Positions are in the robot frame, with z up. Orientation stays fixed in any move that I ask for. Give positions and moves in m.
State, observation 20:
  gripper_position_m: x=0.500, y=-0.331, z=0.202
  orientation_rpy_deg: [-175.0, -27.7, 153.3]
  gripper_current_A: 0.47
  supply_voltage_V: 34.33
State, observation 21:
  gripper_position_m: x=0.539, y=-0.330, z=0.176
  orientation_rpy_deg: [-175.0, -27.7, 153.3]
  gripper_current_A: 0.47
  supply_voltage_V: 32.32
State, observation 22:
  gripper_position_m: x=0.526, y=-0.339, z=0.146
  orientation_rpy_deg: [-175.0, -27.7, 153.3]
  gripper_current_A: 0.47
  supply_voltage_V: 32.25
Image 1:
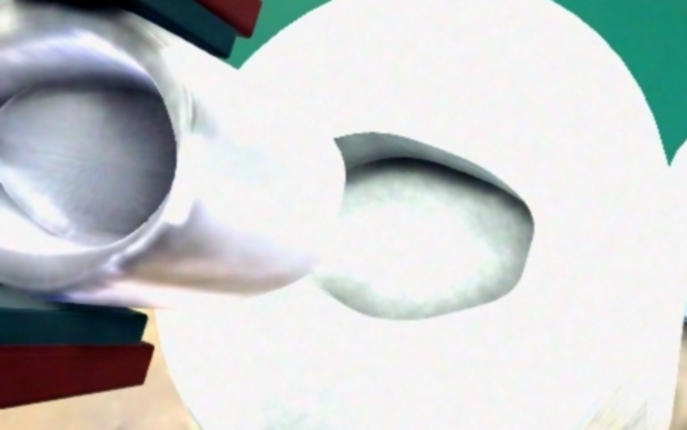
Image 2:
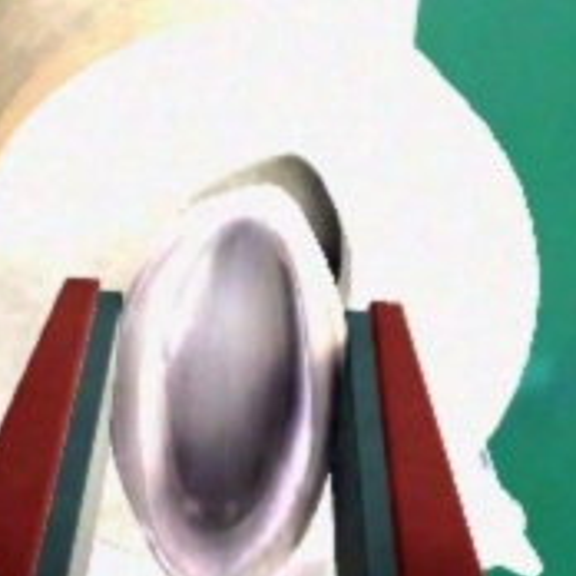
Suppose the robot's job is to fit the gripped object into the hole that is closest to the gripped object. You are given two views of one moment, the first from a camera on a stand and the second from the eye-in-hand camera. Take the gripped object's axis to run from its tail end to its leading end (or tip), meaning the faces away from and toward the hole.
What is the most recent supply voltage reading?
32.25 V
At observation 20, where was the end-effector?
x=0.500, y=-0.331, z=0.202
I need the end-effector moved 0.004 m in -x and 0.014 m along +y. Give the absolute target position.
x=0.522, y=-0.325, z=0.146
